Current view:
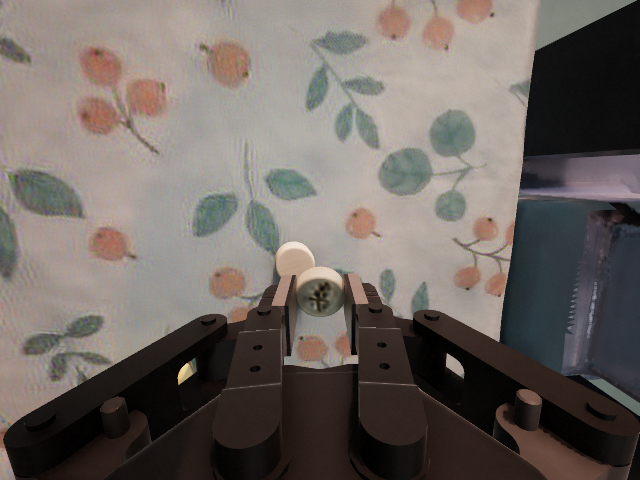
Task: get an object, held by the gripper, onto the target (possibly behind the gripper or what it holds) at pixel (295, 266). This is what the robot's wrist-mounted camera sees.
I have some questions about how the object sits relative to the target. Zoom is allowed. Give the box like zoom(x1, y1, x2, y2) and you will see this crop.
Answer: zoom(260, 210, 390, 340)
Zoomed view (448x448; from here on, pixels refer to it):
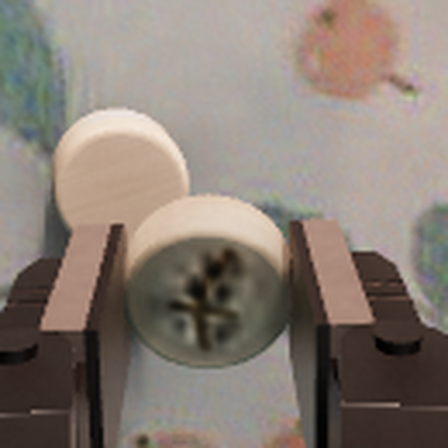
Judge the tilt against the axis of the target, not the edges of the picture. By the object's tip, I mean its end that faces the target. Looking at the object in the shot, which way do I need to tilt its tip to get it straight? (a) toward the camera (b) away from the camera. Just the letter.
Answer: b
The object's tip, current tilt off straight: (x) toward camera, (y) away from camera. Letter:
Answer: x
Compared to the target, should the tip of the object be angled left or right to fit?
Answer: Left.
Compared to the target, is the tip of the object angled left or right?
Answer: Right.
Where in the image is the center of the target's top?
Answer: (120, 193)
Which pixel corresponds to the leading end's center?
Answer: (208, 263)
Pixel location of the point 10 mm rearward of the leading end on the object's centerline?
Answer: (207, 302)
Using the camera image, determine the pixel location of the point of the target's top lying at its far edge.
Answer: (132, 255)
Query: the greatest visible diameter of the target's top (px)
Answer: 134 px
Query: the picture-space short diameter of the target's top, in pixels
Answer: 128 px
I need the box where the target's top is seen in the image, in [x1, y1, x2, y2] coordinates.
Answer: [53, 128, 186, 255]
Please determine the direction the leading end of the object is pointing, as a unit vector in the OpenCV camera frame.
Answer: [0.01, -0.42, 0.91]
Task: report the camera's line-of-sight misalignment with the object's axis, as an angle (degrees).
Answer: 33 degrees
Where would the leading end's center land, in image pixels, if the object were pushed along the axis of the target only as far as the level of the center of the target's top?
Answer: (187, 191)
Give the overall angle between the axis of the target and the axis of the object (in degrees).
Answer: 14 degrees
